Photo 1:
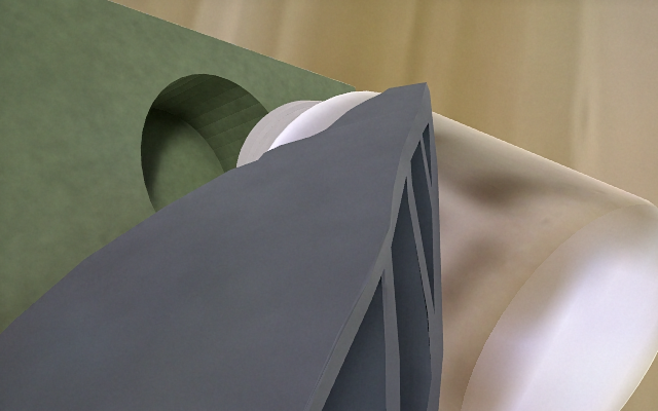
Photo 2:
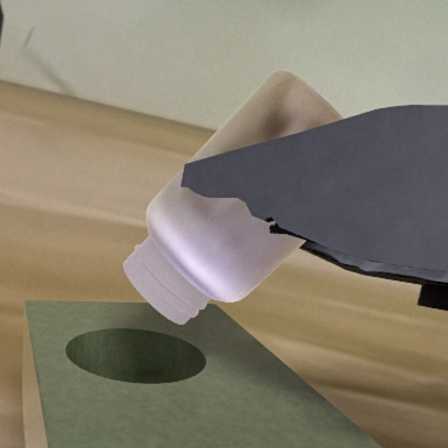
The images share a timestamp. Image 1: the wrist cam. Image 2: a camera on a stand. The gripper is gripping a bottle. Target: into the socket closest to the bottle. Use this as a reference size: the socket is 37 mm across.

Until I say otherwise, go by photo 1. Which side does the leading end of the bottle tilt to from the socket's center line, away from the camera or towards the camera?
Away
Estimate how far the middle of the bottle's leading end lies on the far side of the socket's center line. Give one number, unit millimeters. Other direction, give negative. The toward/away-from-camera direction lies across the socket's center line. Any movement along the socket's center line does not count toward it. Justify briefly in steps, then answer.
Photo 1: leading end at (296, 165), socket at (228, 172)
Photo 2: leading end at (154, 292), socket at (136, 352)
Let g be the gap along the axis, d the offset away from photo 1's camera, and s the offset downward in photo 1
s ≈ 2.7 mm
In photo 1 it looks 10.7 mm out along the axis: 0.71 g + 0.71 d - 0.01 s = 10.7
In photo 2 it looks 15.7 mm out along the axis: 0.93 g + 0.31 d + 0.22 s = 15.7
Solving: g = 16.8 mm, d = -1.7 mm
=> -1.7
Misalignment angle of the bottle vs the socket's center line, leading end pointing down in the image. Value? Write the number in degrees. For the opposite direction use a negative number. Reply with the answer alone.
-28
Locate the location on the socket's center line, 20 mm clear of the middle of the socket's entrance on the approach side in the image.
(311, 142)
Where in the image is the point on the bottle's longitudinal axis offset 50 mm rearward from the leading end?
(538, 326)
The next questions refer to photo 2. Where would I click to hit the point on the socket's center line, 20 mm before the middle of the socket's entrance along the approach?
(143, 279)
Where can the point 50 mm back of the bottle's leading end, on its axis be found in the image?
(307, 141)
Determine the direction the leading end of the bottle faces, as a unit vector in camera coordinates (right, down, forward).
[-0.69, 0.66, 0.30]
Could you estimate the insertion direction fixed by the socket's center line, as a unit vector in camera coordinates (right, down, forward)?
[-0.10, 0.93, 0.35]
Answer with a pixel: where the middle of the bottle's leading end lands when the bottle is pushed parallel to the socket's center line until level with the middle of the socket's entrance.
(148, 353)
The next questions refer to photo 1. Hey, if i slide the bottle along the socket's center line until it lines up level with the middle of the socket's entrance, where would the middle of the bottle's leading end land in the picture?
(227, 188)
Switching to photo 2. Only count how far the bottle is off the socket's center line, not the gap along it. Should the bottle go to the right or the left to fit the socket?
It should go to the left.
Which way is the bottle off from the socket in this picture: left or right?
right
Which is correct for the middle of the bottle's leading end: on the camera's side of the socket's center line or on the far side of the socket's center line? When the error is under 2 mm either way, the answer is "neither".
neither
